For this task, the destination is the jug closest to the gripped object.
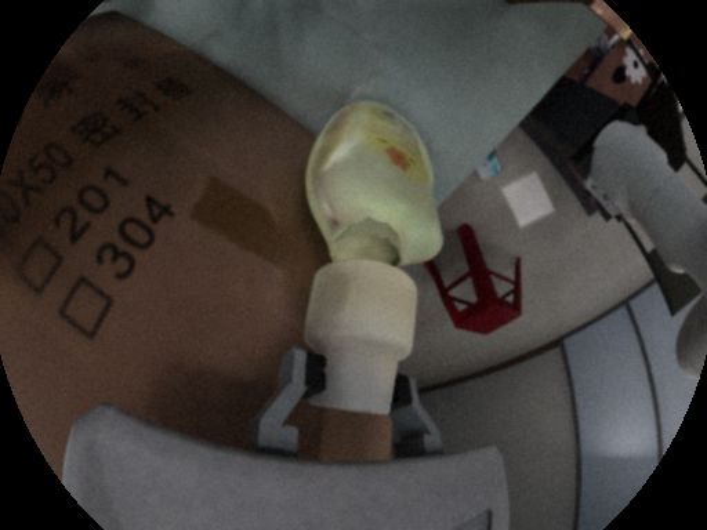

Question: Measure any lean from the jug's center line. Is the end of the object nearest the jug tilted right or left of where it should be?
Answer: right
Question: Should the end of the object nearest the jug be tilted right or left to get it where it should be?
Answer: left
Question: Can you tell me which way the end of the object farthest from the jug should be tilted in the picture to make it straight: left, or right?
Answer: Right
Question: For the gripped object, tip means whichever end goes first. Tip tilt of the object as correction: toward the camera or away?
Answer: As correction, the tip should be tilted 6° away from the camera.
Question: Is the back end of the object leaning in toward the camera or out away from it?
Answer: away
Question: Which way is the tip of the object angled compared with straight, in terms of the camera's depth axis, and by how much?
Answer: Toward the camera, 6°
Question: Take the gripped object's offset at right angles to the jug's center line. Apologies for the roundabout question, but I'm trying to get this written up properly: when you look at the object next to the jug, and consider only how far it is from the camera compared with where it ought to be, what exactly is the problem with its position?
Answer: It's too close to the camera
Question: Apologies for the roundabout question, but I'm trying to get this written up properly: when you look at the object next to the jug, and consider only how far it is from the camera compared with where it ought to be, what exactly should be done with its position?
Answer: Move it farther from the camera
